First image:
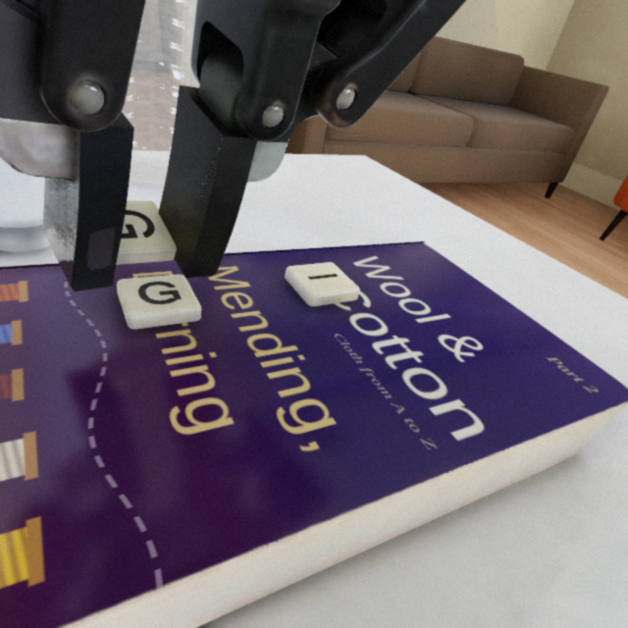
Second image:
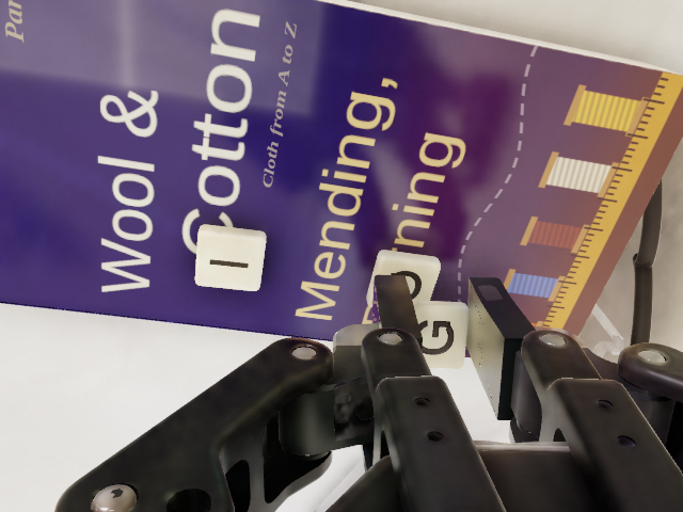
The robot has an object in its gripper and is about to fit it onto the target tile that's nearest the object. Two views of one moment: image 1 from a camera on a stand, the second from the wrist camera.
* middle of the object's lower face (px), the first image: [127, 236]
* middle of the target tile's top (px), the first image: [158, 292]
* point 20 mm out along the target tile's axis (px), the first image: [158, 226]
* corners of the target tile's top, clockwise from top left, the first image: [115, 277], [184, 272], [203, 307], [127, 317]
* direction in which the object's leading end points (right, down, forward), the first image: [-0.42, 0.62, 0.66]
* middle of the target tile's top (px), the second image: [404, 286]
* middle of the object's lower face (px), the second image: [431, 332]
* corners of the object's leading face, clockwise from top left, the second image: [400, 299], [467, 302], [461, 364], [395, 361]
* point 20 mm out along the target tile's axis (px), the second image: [415, 328]
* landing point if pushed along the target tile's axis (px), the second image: [421, 301]
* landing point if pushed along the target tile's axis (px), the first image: [129, 286]

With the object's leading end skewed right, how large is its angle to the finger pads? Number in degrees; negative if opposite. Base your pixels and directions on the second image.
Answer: 0.3

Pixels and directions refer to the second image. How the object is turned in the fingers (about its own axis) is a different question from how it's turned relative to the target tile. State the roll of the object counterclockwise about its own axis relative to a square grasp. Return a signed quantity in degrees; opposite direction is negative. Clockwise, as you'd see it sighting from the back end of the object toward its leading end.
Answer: -1.7

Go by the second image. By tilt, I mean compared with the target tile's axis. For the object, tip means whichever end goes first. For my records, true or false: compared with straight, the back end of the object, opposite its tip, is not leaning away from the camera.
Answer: True

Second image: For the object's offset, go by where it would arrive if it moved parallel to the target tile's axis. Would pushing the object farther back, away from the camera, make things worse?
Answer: Yes

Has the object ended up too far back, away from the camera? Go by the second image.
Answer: Yes

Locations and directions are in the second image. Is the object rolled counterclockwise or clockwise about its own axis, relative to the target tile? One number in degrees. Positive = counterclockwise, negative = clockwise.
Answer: 7.8

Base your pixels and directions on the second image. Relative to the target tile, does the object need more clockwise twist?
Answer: Yes.
